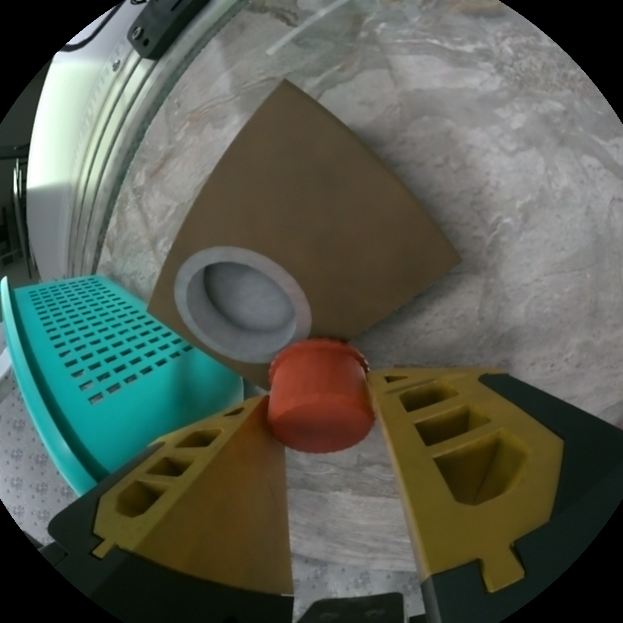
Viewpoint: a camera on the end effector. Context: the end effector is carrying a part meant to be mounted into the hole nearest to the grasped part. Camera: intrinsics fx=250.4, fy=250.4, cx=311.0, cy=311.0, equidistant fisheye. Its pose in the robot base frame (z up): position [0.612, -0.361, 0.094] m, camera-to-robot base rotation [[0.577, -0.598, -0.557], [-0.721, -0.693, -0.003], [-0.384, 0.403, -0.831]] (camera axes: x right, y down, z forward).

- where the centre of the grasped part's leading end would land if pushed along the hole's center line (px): (320,367)
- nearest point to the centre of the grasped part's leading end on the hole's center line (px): (232,324)
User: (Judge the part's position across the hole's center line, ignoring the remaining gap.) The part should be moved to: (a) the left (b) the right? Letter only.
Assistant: a
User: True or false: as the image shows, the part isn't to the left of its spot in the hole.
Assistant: True
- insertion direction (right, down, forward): [0.11, -0.62, 0.78]
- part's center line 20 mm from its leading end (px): (322,428)
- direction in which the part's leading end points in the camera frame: [-0.01, -0.51, 0.86]
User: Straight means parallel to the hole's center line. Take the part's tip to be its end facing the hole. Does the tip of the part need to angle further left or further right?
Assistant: Further right
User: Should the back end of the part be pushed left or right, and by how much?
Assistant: Left, 5°
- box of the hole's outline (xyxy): [186, 261, 295, 354]
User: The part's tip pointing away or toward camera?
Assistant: away
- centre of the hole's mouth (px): (237,314)
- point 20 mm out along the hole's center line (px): (212,365)
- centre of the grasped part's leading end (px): (319,377)
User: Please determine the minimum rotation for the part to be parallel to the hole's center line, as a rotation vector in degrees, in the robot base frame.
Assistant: [-1, -10, -4]
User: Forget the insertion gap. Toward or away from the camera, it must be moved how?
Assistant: Toward the camera
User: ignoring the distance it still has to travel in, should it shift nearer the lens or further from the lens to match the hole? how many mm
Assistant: nearer the lens, 13 mm
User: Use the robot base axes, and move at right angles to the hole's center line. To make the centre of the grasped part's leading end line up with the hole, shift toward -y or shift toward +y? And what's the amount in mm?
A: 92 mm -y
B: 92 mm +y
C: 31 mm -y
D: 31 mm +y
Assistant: D
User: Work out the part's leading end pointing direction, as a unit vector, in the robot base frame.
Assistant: [-0.18, 0.36, -0.91]
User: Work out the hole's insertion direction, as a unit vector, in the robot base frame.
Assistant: [0.00, 0.34, -0.94]
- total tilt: 11 degrees
